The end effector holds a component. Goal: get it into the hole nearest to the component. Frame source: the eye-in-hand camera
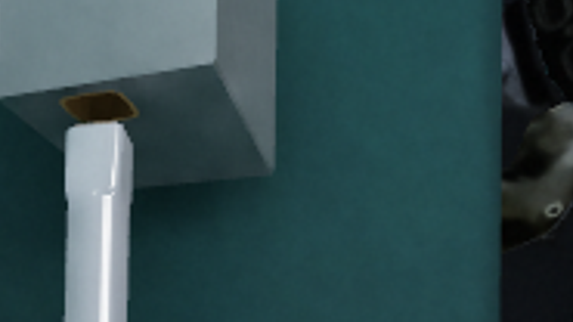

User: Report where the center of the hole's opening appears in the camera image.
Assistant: [99, 108]
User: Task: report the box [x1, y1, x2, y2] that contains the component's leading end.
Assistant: [64, 116, 134, 147]
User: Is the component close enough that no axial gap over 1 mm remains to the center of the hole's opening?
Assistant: No
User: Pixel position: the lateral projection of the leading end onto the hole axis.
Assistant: [98, 150]
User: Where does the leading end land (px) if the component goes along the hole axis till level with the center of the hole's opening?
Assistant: [101, 87]
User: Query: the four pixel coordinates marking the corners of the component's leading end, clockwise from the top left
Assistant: [64, 122], [121, 116], [134, 141], [81, 147]
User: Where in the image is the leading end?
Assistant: [100, 132]
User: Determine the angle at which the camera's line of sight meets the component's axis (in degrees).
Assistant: 64
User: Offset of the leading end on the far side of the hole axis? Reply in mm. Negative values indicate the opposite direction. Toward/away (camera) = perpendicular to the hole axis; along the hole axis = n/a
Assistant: -8.2
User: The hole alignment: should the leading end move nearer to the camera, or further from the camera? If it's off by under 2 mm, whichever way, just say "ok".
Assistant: Further
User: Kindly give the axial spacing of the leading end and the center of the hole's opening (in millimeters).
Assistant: 7.6
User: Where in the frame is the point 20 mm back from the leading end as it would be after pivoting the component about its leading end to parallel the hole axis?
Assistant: [96, 251]
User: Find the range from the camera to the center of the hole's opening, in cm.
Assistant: 13.6 cm
